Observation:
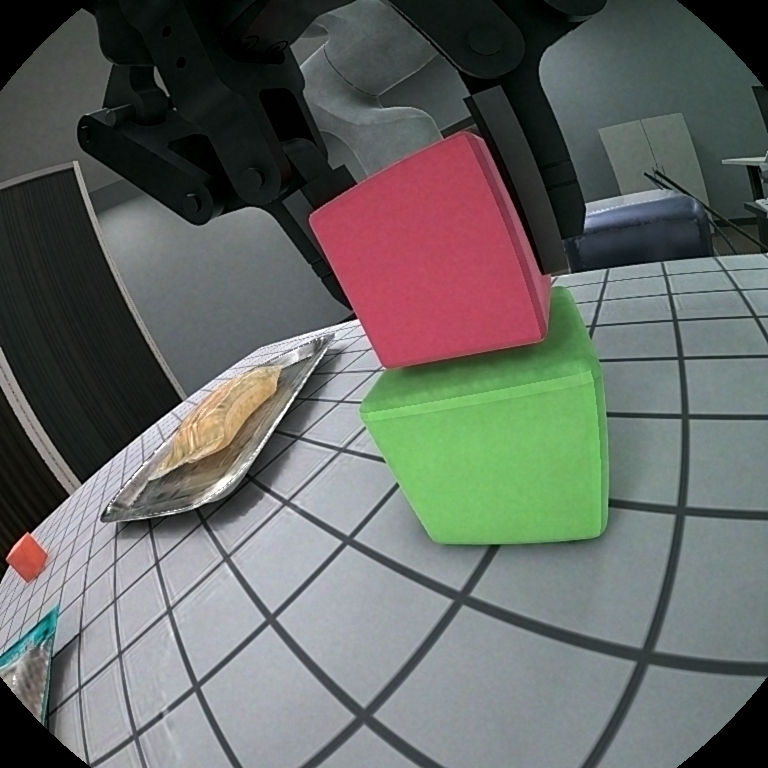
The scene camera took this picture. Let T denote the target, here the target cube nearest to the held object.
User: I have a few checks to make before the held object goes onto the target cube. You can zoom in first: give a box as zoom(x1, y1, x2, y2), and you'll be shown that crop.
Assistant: zoom(280, 110, 700, 530)
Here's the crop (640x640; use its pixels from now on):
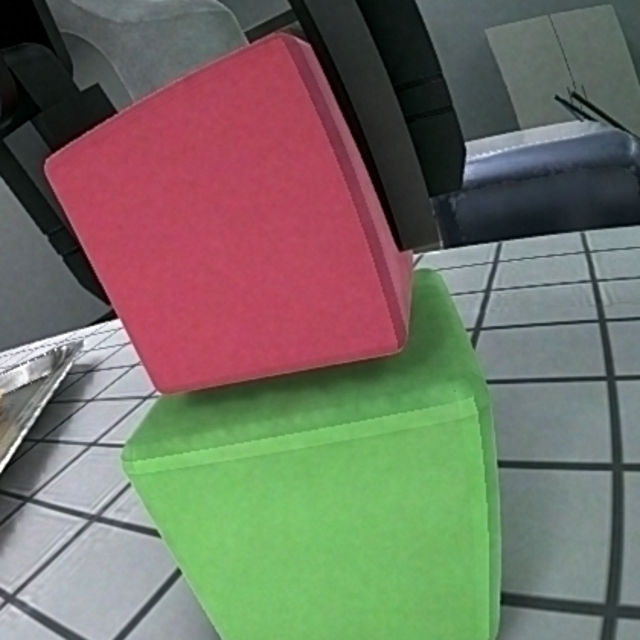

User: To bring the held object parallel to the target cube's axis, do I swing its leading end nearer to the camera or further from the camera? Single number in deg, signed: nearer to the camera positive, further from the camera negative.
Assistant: +1

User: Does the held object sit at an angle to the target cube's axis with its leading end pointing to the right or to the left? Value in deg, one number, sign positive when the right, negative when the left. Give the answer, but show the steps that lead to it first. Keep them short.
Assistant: Leading end at (301,321)
30 mm back along its center line: (222,133)
If it were straight, that would be at (223,133)
The difference has a component of 1.1 px to the left
At about 7.12 px/mm, that's 1.1 / 7.12 = 0.2 mm
Its top leans asin(0.2 / 30) = 0° that way
Answer: 0

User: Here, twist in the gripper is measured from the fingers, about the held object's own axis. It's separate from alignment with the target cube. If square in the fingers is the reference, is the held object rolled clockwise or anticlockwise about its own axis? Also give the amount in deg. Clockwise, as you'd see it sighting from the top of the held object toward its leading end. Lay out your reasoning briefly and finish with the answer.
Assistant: Across its leading end, its midline runs from (204,344) to (414,297)
Square in the fingers, that would run from (200,349) to (413,292)
So it's rolled about 7° clockwise
Answer: 7 deg clockwise

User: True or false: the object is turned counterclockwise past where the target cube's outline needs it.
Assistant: False

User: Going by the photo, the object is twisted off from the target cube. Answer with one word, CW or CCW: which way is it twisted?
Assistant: CW

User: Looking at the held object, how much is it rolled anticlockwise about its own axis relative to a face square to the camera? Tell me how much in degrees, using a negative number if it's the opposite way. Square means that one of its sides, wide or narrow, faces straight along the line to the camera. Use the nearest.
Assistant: -21

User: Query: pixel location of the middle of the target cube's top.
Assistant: (300,339)

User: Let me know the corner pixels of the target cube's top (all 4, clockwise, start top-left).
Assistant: (208,323), (432,261), (480,378), (111,451)

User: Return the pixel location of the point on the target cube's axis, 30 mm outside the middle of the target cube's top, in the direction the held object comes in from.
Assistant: (225,154)

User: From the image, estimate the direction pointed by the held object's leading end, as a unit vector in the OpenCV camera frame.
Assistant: [0.42, 0.82, 0.38]

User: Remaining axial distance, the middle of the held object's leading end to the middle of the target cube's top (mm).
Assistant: 2.9 mm

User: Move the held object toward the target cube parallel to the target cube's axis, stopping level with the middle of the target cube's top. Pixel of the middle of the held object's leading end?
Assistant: (307,338)
